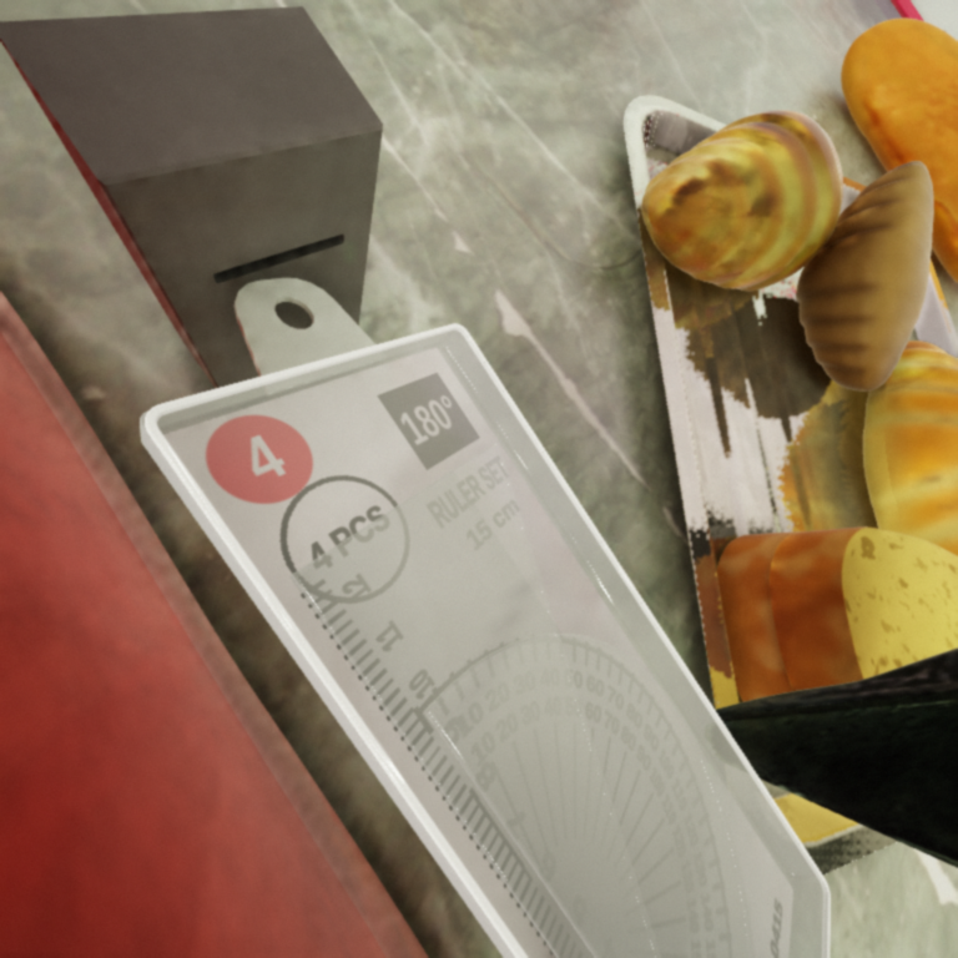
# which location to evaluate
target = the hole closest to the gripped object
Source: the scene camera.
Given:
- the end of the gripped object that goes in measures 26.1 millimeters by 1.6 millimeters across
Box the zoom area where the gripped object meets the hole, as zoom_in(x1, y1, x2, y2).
zoom_in(40, 100, 530, 590)
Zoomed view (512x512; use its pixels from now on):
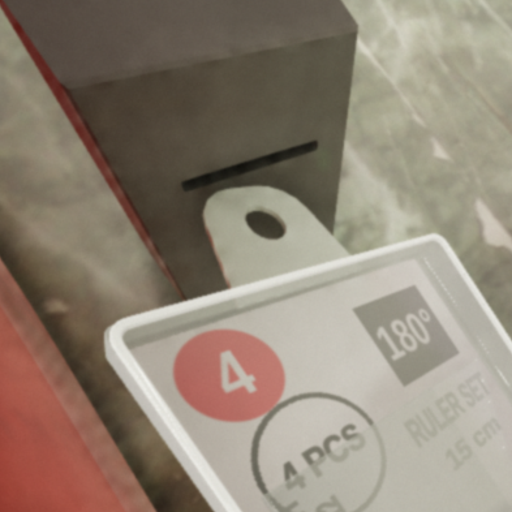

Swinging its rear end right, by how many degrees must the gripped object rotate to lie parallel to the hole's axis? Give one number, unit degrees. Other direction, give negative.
1

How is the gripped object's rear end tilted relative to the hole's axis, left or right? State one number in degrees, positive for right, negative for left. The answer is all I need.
-1

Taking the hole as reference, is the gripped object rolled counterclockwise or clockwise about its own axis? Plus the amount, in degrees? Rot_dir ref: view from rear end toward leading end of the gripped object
18° clockwise

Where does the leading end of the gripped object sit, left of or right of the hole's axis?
Left

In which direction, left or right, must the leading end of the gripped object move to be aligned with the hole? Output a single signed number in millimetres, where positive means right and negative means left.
4.6

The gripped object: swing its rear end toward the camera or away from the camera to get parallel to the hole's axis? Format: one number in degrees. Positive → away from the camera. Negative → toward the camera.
-2
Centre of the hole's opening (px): [254, 164]
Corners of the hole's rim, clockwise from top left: [180, 181], [317, 139], [317, 150], [184, 192]
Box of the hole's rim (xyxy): [180, 139, 317, 192]
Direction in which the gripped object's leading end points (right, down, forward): [-0.55, -0.84, -0.03]
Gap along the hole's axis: 3.5 mm
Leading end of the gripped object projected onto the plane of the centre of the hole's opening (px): [231, 173]
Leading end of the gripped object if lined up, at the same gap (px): [264, 179]
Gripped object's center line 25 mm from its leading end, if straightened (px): [316, 297]
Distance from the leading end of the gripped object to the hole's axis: 4.7 mm
